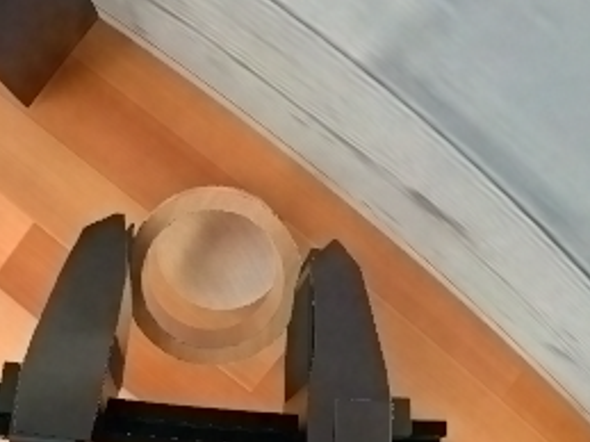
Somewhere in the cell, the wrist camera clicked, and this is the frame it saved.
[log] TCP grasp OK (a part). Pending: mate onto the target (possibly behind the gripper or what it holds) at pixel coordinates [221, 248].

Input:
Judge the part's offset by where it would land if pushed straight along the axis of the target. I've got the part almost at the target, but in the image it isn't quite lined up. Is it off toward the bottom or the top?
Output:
bottom

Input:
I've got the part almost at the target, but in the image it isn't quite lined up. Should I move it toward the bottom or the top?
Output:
top

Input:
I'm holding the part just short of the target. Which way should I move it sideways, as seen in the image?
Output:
Right.

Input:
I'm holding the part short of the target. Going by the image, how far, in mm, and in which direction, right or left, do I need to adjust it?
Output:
3.4 mm, right

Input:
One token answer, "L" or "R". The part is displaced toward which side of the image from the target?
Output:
L

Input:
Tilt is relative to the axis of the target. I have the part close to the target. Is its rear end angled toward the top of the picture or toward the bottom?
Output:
Bottom

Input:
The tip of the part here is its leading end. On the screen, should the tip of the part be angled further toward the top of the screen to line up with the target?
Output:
No

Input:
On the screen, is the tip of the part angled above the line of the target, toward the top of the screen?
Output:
Yes
